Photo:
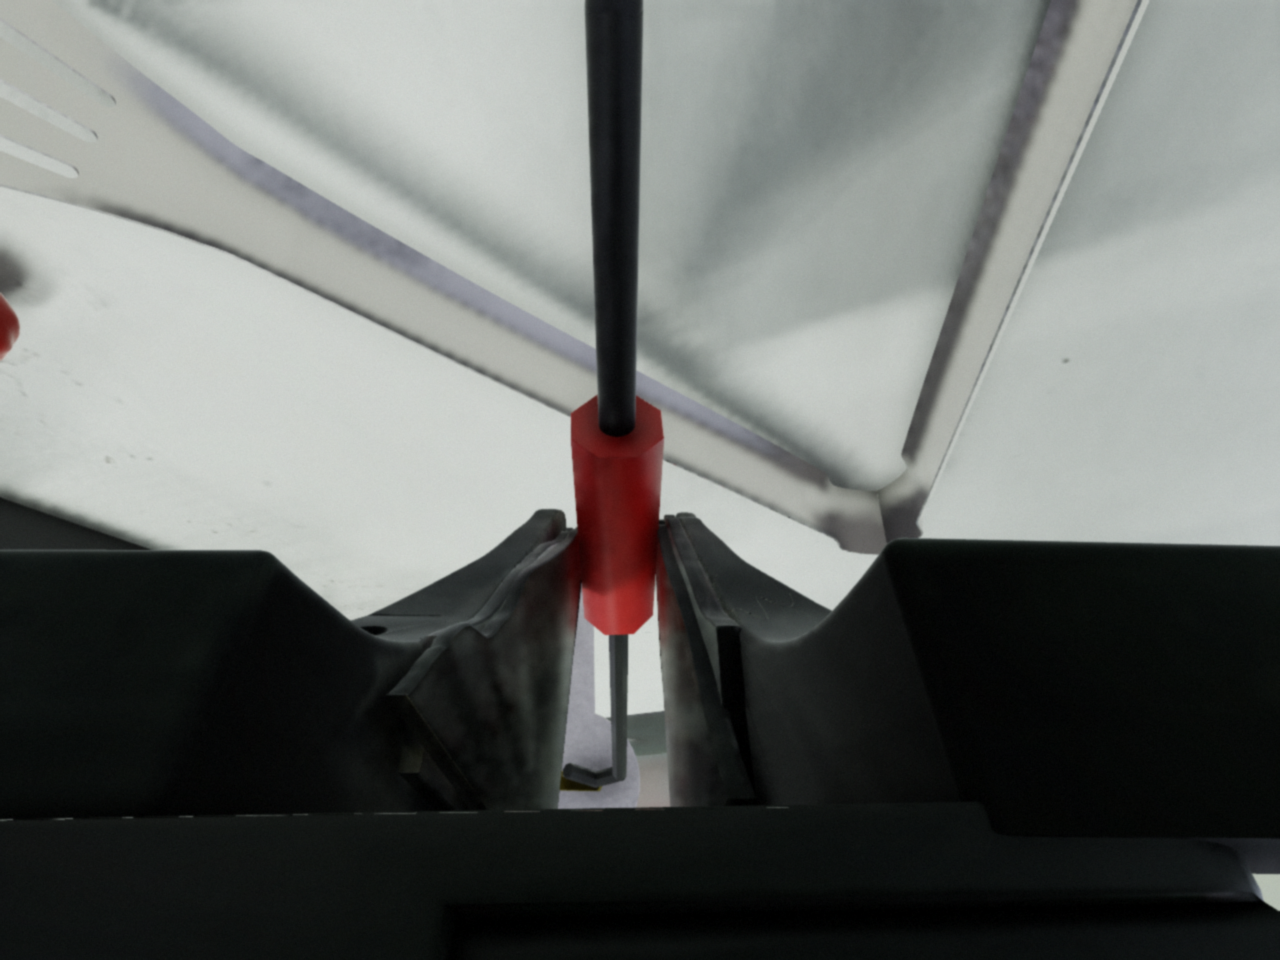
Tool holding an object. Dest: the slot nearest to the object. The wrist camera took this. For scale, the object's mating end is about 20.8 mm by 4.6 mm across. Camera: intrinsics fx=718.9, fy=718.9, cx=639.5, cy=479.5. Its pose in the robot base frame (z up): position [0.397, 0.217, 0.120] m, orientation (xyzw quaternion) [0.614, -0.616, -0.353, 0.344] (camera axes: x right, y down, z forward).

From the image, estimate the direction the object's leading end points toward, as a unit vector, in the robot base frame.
[-0.98, 0.03, 0.18]
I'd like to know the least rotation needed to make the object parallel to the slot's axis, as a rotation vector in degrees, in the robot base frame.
[-1, -10, -3]
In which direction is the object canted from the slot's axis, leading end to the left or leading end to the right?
Right
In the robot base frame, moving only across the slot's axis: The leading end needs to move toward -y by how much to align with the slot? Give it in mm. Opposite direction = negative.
-10
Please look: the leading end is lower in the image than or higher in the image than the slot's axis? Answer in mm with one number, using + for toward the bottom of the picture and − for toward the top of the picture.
+2
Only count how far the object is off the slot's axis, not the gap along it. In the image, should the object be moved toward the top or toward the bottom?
Top
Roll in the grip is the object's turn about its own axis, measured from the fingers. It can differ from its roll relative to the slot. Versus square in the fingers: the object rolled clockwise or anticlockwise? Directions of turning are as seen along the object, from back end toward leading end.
Anticlockwise
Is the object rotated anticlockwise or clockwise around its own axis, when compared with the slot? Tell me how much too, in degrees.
Anticlockwise, 3°
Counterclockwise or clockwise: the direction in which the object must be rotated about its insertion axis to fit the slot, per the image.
clockwise
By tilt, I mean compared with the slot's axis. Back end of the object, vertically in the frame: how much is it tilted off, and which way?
10°, up
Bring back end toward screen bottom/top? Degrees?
Toward screen bottom, 10°
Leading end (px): [596, 782]
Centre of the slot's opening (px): [569, 780]
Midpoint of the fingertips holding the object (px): [619, 506]
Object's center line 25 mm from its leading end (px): [594, 754]
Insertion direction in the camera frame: [-0.06, 0.51, 0.86]
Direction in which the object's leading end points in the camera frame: [-0.02, 0.66, 0.75]
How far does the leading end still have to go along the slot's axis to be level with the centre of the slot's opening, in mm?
Unclear from nearly end-on: about 0 to 18 mm. A side view would help.
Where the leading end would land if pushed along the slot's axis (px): [596, 788]
